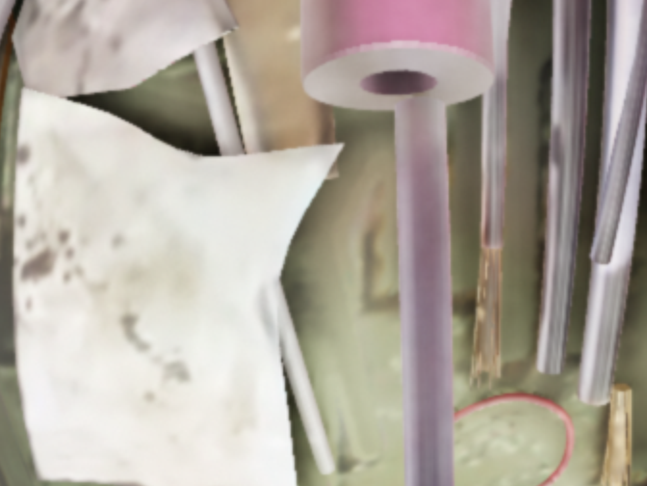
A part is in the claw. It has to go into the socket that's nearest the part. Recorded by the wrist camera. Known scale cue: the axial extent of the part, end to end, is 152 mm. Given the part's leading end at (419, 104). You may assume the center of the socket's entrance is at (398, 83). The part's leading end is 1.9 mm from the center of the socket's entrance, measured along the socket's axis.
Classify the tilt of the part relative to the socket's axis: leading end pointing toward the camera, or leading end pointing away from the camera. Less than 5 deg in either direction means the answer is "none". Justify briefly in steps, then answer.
If it were straight, the part would be seen about 71° from end-on
It's seen about 70° from end-on
Its rear end leans 71 - 70 = 1° toward the camera, so its leading end points away from the camera
Final answer: none
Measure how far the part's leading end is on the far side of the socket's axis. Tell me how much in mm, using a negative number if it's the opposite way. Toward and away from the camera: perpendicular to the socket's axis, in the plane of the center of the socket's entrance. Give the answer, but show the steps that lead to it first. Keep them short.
Leading end at (419, 104), socket at (398, 83)
Gap along the axis ≈ 1.9 mm
Pushed straight in, it lands at (419, 88)
Its miss has a component of 5.4 px away from the camera
Scale that way ≈ 3.38 px/mm
Offset = 5.4 / 3.38 = 1.6 mm
Final answer: 1.6
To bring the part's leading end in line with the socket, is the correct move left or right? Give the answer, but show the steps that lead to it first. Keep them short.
Leading end at (419, 104), socket at (398, 83)
Gap along the axis ≈ 1.9 mm
Pushed straight in, it lands at (419, 88)
Its miss has a component of 20.4 px right
Scale that way ≈ 10.59 px/mm
Offset = 20.4 / 10.59 = 1.9 mm
Final answer: Left
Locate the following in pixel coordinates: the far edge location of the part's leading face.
(419, 112)
